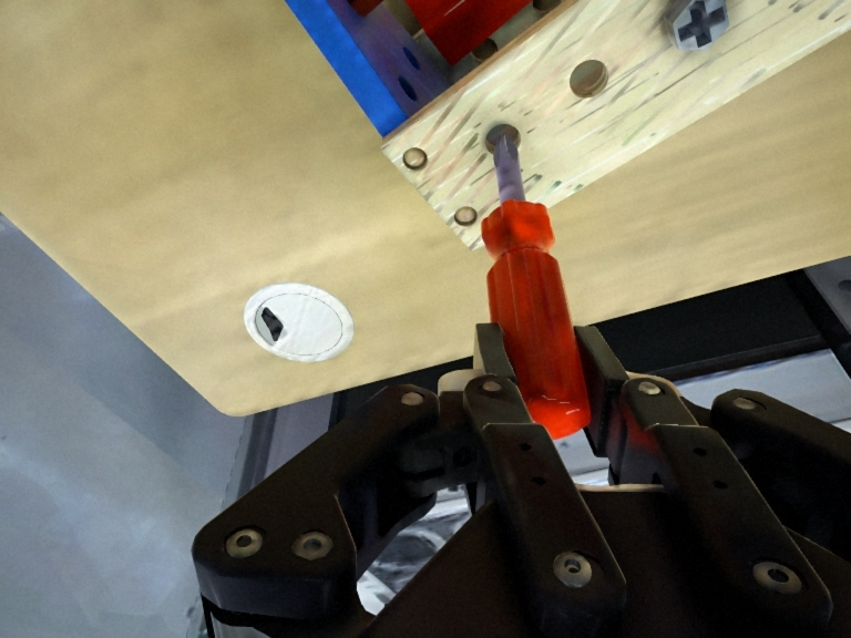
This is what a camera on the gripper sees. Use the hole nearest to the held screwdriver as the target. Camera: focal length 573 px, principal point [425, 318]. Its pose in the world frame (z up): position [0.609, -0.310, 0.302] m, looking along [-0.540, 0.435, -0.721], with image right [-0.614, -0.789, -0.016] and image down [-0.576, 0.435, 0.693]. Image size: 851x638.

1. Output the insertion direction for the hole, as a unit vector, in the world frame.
[0.00, 0.00, -1.00]

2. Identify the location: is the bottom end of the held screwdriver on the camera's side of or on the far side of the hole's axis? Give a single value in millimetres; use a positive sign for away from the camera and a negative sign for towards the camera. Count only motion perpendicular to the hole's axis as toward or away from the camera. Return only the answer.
-3

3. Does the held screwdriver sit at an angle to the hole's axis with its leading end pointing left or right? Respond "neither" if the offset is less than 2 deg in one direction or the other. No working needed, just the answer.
neither

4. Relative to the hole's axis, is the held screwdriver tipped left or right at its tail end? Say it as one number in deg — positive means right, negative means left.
-1

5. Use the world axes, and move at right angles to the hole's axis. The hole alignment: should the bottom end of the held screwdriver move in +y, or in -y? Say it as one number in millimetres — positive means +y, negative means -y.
+2

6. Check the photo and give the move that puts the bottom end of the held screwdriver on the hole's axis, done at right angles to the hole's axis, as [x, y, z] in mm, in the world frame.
[-3.1, 1.6, 0.0]

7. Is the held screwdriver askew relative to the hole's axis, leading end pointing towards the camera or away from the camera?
Towards

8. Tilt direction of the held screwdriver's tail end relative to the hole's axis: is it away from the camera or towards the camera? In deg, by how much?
Away, 6 deg

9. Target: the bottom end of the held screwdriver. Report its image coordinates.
[503, 138]

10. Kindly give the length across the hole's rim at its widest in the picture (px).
36 px

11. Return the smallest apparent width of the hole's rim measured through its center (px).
32 px

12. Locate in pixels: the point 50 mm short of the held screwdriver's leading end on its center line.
[514, 216]

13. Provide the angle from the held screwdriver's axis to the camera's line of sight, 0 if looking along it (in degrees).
33 deg

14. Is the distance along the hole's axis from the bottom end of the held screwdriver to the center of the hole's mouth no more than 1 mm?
No

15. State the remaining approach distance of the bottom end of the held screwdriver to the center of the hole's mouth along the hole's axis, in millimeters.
5 mm

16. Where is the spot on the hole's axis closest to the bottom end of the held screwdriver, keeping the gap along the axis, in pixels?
[504, 146]

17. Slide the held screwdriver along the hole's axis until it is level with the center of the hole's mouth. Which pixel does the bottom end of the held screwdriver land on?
[502, 133]
